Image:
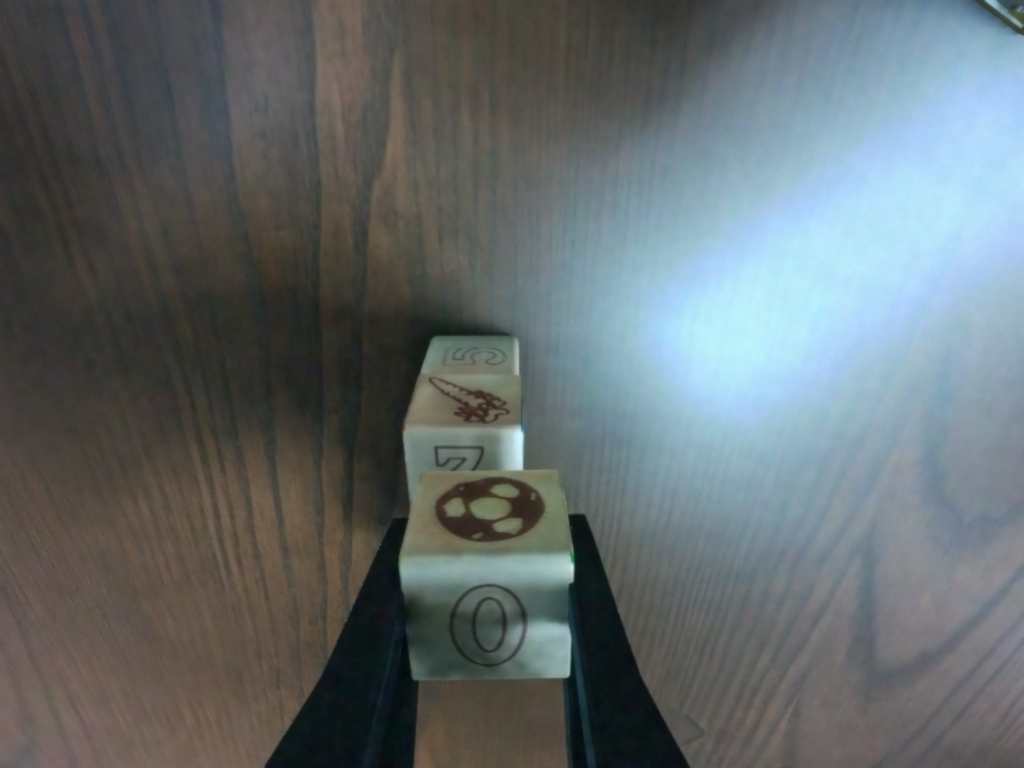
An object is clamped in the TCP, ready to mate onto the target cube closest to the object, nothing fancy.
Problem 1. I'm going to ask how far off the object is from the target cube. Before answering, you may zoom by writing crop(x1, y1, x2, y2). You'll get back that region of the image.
crop(310, 360, 660, 710)
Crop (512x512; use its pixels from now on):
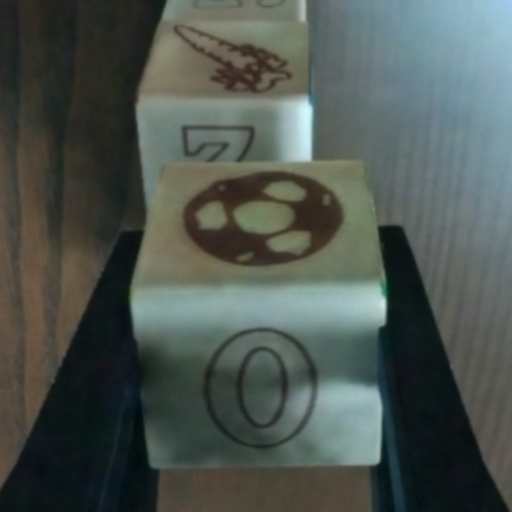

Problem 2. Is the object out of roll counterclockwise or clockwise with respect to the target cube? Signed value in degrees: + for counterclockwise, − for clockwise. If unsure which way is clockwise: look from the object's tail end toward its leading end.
1

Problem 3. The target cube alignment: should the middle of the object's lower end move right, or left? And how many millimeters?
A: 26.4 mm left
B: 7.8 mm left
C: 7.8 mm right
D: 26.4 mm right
B

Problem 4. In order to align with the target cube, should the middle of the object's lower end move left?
Yes

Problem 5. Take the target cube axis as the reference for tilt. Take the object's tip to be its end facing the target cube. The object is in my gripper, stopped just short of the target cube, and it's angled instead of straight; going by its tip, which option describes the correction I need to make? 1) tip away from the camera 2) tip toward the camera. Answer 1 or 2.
2

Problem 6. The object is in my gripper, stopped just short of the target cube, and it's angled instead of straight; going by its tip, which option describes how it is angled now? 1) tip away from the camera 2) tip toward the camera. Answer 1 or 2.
1
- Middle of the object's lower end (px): (266,238)
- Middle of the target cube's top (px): (226,170)
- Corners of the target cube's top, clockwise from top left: (132,99), (313,101), (310,234), (146,232)
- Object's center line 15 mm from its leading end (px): (264,305)
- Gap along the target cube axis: 17.1 mm
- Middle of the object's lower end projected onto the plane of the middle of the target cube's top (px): (270,170)
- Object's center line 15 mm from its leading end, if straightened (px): (262,312)
